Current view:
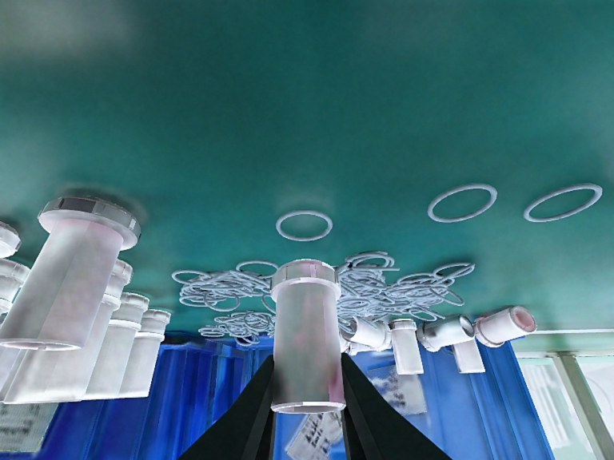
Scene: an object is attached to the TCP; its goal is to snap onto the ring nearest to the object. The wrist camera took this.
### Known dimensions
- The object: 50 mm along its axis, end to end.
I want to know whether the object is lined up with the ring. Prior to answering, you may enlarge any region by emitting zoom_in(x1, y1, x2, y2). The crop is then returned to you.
zoom_in(160, 140, 440, 420)
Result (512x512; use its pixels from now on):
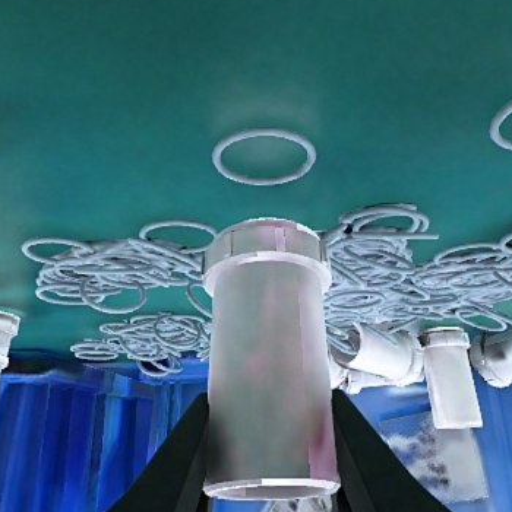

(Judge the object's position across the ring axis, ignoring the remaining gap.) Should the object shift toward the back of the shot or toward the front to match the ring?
Toward the front

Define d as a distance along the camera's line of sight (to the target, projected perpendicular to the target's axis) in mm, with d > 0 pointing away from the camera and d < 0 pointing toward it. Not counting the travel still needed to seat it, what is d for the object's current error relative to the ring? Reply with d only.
15.4

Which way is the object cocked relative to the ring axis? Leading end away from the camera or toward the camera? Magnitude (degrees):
away, 9 degrees

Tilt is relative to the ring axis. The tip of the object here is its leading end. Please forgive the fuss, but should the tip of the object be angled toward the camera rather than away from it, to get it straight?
Yes
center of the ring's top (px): (264,161)
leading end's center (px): (266,246)
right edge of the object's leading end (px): (321,245)
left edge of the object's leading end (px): (211,247)
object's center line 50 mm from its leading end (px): (271,490)
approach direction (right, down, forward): [-0.03, -0.86, 0.51]
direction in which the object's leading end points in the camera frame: [-0.02, -0.77, 0.64]
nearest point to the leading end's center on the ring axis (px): (265,220)
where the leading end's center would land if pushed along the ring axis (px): (265,191)
